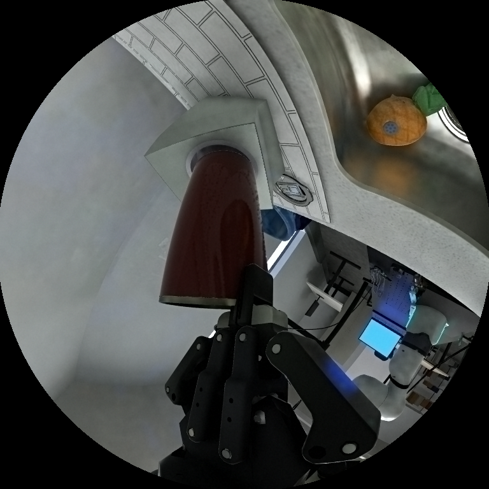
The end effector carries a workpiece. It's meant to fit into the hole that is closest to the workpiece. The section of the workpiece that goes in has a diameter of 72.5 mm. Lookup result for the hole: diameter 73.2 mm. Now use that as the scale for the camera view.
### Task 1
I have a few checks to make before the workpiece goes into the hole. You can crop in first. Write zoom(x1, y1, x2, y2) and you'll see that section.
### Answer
zoom(30, 80, 310, 360)
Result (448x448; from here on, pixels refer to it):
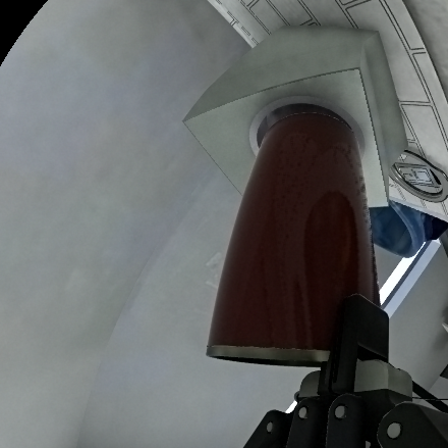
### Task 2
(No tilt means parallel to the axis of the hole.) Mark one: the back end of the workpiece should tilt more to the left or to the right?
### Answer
left
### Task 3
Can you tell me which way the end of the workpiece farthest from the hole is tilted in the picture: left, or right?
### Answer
Right
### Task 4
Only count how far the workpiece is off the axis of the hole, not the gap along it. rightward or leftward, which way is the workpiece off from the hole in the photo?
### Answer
rightward
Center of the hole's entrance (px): x=305, y=145
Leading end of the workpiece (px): x=310, y=149
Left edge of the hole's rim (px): x=256, y=135
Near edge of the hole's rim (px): x=316, y=105
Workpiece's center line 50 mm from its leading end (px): x=305, y=205
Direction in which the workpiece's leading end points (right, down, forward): [0.00, -0.92, 0.40]
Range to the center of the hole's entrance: 20.2 cm
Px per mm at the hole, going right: 1.4
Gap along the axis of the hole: 0.30 cm
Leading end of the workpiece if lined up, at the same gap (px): x=305, y=148
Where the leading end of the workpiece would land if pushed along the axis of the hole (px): x=311, y=147
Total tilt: 5.2°
